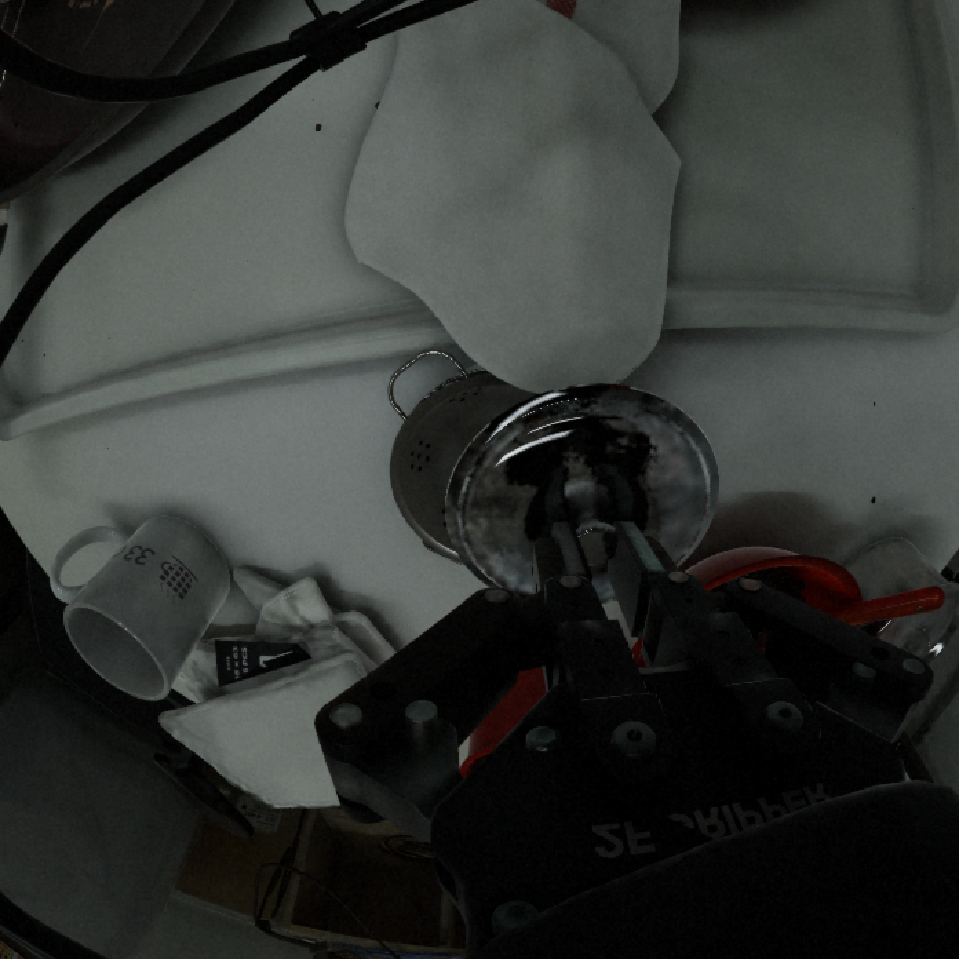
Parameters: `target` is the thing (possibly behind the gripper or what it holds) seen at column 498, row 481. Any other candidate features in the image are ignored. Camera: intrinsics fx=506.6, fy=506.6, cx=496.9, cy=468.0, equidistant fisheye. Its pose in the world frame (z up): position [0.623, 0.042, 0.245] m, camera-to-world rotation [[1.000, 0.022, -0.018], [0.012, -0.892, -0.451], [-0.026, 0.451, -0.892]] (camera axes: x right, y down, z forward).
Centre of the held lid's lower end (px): [586, 512]
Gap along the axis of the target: 53.1 mm
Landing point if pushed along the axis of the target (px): [570, 448]

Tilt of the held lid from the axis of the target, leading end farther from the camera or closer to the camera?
Closer

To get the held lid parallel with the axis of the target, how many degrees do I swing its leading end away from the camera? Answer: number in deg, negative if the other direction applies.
+6

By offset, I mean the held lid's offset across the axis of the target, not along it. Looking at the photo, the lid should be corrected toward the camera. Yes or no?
No

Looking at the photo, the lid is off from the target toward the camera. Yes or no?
Yes

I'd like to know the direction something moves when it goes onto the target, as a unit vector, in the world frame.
[0.00, 0.00, -1.00]

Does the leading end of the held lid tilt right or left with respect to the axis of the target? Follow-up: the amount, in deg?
Left, 2°

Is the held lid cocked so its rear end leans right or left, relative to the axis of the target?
Right

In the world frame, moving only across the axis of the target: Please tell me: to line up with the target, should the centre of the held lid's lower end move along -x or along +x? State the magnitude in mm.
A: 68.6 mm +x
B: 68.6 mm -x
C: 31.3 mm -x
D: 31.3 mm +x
C

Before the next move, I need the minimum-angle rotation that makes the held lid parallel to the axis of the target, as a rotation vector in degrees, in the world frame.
[-6, -2, 0]
